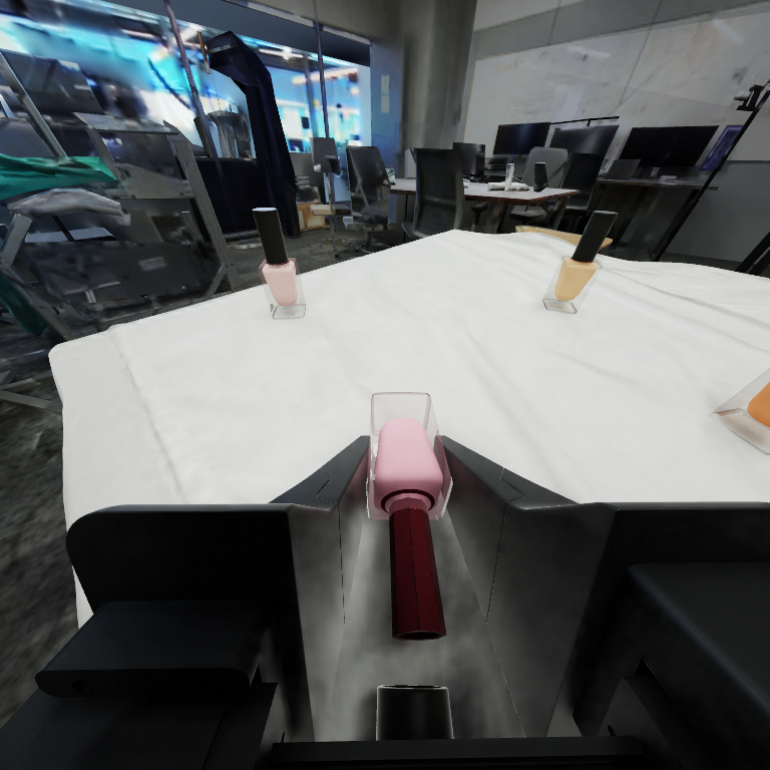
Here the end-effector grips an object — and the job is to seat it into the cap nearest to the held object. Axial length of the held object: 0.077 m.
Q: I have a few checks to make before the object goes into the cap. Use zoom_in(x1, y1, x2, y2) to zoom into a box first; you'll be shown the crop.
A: zoom_in(240, 400, 600, 760)
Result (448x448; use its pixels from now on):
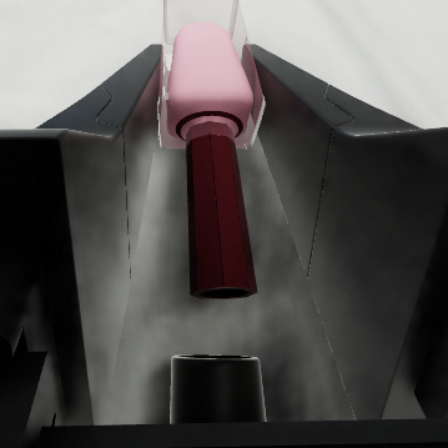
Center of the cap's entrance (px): (215, 356)
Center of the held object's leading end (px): (223, 293)
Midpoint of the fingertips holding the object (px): (196, 59)
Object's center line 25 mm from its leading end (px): (211, 156)
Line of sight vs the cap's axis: 88 degrees
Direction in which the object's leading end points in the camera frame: [0.02, 0.60, -0.80]
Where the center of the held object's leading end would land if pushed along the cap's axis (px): (227, 360)
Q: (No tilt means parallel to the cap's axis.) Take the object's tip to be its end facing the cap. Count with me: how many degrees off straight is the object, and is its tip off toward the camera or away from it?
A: 4 degrees, toward the camera.
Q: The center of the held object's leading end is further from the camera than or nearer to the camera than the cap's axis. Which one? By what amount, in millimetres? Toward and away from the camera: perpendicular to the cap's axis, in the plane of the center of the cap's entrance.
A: Can't tell exactly from this view: somewhere between 19 mm nearer and 1 mm further. I'd look again from closer, or from another side.
